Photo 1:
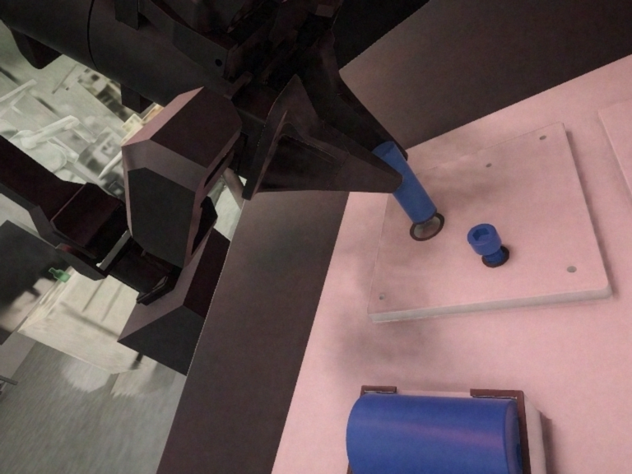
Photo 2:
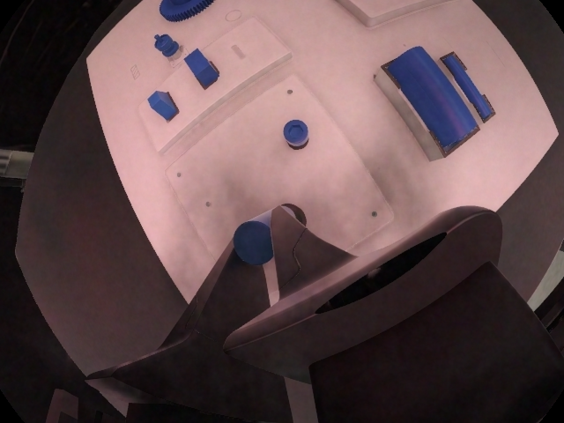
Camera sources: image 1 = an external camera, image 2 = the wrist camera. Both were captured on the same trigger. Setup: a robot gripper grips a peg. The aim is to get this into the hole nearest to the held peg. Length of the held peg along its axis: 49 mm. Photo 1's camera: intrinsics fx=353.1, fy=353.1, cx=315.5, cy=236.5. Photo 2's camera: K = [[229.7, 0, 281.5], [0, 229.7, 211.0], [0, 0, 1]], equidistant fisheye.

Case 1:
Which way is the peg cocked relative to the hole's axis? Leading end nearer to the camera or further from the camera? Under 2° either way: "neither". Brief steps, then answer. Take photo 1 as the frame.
Leading end at (424, 215)
30 mm back along its center line: (399, 177)
If it were straight, that would be at (399, 180)
The difference has a component of 2.2 px further from the camera
At about 0.99 px/mm, that's 2.2 / 0.99 = 2.2 mm
Its back end leans asin(2.2 / 30) = 4° that way, so its leading end points nearer to the camera
Answer: Nearer
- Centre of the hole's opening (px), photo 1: (426, 226)
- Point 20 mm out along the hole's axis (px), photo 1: (410, 205)
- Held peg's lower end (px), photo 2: (281, 220)
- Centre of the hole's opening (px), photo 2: (287, 222)
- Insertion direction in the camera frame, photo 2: [0.15, -0.07, 0.99]
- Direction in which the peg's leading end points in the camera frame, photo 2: [0.20, -0.13, 0.97]
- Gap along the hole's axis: 9.0 mm
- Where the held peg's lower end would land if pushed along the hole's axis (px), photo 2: (284, 218)
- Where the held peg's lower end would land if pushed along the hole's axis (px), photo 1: (431, 224)
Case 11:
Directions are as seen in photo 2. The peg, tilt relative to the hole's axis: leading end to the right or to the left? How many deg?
Right, 3°
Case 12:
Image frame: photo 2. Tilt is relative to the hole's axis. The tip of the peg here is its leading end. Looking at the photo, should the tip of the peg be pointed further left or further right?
It should be pointed further left.
